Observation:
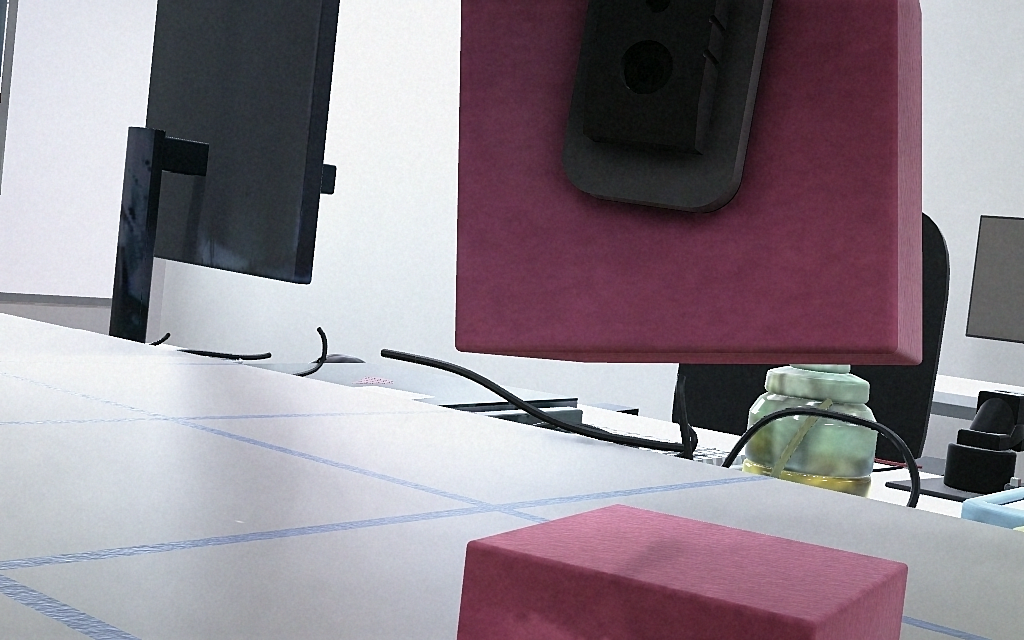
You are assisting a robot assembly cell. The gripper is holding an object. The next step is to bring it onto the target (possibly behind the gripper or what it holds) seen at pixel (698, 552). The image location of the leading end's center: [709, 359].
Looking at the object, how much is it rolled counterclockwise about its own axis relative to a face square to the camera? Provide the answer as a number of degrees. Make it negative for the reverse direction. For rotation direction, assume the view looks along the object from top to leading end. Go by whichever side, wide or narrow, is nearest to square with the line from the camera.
-12

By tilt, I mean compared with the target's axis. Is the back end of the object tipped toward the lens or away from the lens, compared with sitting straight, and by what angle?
Away from the lens, 5°

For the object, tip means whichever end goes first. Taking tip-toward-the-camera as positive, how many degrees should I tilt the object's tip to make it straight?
-5 degrees

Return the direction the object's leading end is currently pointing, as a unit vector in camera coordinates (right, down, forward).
[-0.02, 1.00, -0.05]

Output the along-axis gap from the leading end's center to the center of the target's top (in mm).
35.1 mm

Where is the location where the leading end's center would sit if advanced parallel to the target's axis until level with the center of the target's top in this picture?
[681, 593]

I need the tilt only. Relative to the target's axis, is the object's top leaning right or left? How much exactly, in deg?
Left, 6°

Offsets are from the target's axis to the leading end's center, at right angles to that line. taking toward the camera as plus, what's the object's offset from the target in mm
+31.9 mm

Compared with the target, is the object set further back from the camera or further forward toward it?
Further forward

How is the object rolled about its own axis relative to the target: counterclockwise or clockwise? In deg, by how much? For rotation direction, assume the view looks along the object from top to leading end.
Counterclockwise, 9°

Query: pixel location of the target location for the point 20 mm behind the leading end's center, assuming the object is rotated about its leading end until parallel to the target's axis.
[724, 223]

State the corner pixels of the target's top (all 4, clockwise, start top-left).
[462, 539], [615, 501], [912, 563], [816, 623]

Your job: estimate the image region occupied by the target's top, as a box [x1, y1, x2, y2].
[462, 501, 912, 623]

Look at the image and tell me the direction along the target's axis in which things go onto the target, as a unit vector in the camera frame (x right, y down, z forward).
[-0.11, 0.99, 0.05]

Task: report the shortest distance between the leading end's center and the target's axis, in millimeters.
31.9 mm
